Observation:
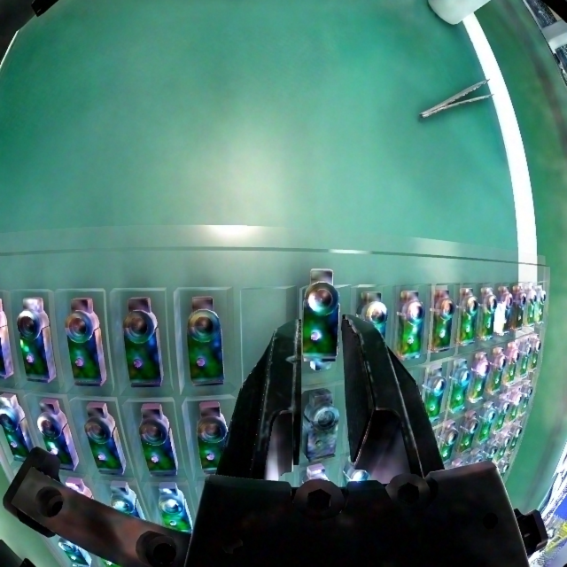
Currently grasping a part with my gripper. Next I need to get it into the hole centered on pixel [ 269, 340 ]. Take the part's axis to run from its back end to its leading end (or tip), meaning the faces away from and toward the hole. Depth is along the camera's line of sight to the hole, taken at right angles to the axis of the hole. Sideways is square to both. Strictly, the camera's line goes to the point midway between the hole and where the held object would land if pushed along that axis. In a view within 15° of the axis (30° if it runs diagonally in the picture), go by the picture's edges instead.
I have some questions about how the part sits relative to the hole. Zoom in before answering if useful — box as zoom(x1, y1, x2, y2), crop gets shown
zoom(160, 170, 410, 420)
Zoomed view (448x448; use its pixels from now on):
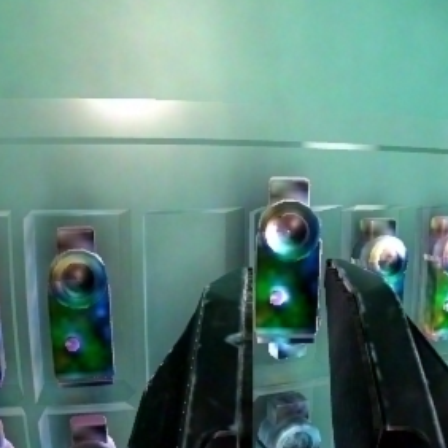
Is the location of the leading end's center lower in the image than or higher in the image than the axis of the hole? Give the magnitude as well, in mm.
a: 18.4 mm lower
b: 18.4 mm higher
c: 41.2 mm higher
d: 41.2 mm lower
b
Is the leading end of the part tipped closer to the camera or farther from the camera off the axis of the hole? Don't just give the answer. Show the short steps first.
Leading end at (286, 255)
10 mm back along its center line: (289, 266)
If it were straight, that would be at (307, 262)
The difference has a component of 12.4 px closer to the camera
At about 4.65 px/mm, that's 12.4 / 4.65 = 2.7 mm
Its back end leans asin(2.7 / 10) = 16° that way, so its leading end points farther from the camera
Final answer: farther
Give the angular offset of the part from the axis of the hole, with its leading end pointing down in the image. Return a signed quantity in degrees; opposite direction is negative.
-14
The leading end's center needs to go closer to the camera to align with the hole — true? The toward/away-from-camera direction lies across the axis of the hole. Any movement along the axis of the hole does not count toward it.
yes
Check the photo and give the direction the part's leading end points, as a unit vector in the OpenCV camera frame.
[0.07, -0.12, 0.99]
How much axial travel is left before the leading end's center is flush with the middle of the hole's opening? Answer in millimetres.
4.7 mm
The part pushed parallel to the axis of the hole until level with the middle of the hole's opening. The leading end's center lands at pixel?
(277, 252)
